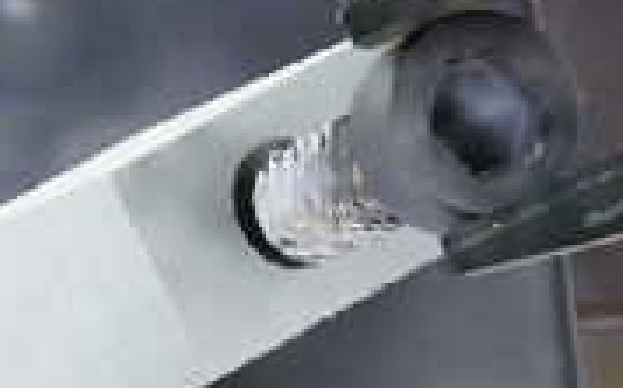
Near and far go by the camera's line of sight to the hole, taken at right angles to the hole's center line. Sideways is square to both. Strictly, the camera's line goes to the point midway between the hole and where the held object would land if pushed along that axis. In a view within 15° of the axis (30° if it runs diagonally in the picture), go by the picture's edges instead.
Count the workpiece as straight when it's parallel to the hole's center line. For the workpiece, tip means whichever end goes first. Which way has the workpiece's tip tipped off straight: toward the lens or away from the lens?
Away from the lens, by 13.9°.
